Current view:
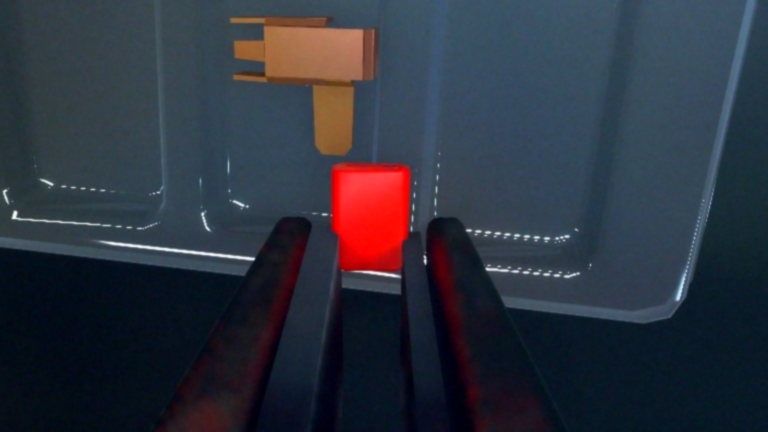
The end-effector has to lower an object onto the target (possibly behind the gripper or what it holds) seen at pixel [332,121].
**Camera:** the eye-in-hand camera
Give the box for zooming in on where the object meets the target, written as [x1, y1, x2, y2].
[120, 0, 530, 410]
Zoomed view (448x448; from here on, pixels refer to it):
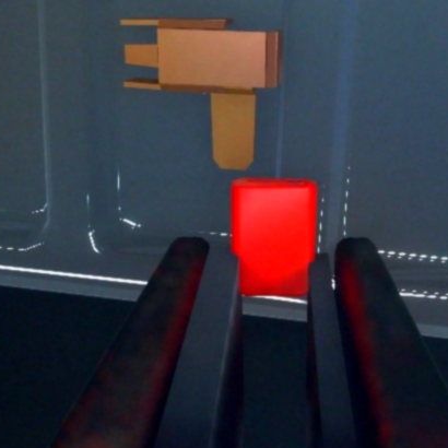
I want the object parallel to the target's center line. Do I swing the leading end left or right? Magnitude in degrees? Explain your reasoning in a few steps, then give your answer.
Leading end at [273, 230]
10 mm back along its center line: [271, 264]
If it were straight, that would be at [256, 266]
The difference has a component of 15.6 px right
At about 11.3 px/mm, that's 15.6 / 11.3 = 1.4 mm
Its rear end leans asin(1.4 / 10) = 8° that way, so its leading end points left
Answer: right, 8°
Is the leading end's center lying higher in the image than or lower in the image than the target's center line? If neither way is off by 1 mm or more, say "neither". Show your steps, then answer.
Leading end at [273, 230], target at [232, 132]
Gap along the axis ≈ 4.0 mm
Pushed straight on, it lands at [279, 218]
Its miss has a component of 84.7 px down in the image
Scale that way ≈ 9.39 px/mm
Offset = 84.7 / 9.39 = 9.0 mm
Answer: lower
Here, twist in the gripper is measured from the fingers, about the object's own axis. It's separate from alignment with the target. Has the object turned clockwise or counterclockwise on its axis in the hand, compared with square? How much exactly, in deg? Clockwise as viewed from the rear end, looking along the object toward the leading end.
clockwise, 1°
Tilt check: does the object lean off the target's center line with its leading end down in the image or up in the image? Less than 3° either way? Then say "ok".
ok
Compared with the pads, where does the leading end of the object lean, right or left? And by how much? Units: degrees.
0°
